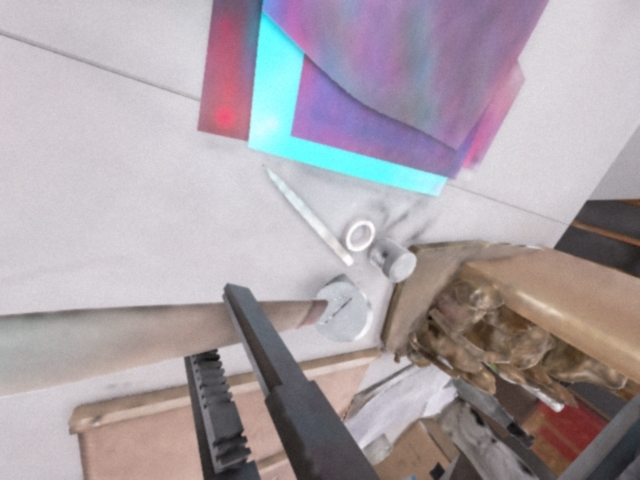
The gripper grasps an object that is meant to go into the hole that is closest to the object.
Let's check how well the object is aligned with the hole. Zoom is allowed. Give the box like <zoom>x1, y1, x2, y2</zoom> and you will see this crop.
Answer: <zoom>250, 250, 400, 400</zoom>
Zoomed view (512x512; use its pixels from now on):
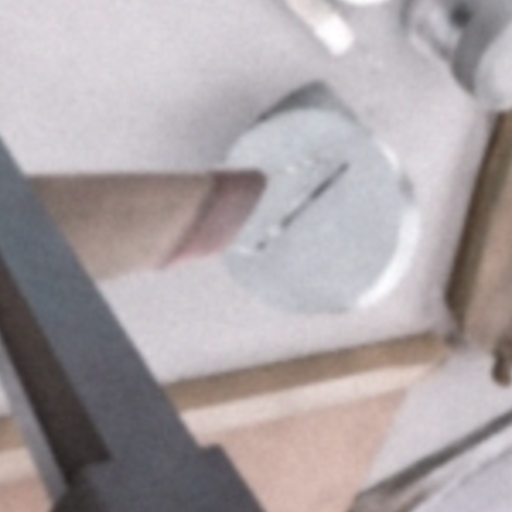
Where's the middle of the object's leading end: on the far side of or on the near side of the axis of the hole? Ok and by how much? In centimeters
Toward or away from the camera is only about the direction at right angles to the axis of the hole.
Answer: Near side, 0.34 cm
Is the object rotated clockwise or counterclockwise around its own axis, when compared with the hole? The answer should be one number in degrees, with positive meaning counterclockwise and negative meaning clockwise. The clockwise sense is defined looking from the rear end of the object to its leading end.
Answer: +8
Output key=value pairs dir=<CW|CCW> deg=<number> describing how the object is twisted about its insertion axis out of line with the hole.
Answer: dir=CCW deg=8
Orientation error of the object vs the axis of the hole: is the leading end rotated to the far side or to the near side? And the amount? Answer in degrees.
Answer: Near side, 2°
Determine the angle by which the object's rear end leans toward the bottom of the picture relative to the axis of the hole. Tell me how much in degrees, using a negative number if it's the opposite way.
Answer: +9
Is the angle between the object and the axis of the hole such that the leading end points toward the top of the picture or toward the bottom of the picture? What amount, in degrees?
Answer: Up, 9°
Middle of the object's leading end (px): (296, 203)
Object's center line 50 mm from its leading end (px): (230, 211)
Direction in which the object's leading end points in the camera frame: [0.42, 0.22, 0.88]
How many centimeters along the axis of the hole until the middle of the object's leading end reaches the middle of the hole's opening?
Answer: Hard to tell at this size: probably 0.00 to 3.00 cm. A closer look would settle it.
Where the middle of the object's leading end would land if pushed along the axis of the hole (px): (311, 208)
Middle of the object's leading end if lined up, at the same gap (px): (285, 201)
